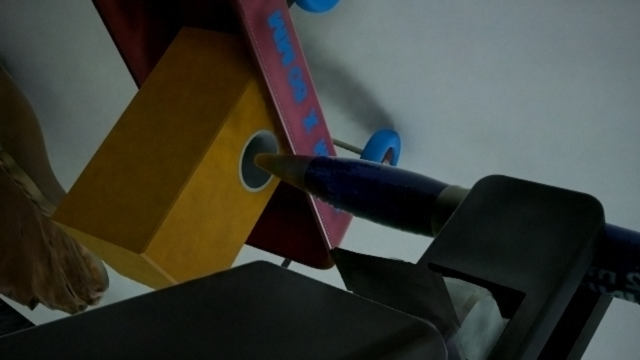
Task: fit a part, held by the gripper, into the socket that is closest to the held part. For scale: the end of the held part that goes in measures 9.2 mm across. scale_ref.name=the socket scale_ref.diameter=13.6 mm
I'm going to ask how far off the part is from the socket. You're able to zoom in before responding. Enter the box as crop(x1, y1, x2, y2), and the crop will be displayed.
crop(130, 30, 370, 270)
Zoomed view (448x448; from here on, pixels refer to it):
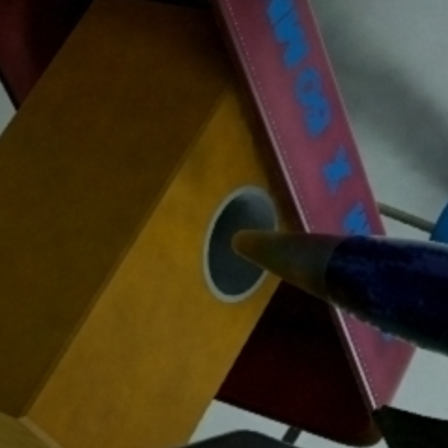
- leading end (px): [237, 241]
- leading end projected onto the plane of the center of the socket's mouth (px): [200, 231]
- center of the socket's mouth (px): [242, 244]
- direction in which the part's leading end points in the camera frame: [-0.73, -0.21, 0.65]
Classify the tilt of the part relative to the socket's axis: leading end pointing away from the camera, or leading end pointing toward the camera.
away
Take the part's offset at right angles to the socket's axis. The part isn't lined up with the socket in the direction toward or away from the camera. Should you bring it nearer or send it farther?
Farther
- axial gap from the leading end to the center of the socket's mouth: 6 mm
